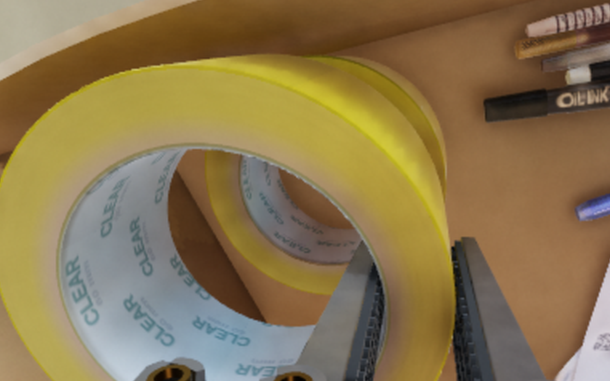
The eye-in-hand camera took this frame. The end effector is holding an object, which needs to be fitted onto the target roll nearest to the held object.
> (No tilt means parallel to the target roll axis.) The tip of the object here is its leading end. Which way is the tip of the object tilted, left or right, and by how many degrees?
Left, 2.6 degrees
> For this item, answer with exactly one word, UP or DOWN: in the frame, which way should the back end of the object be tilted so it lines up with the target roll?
UP
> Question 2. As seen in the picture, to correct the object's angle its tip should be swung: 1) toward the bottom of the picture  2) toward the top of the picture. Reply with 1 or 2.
1
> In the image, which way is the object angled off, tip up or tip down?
Tip up
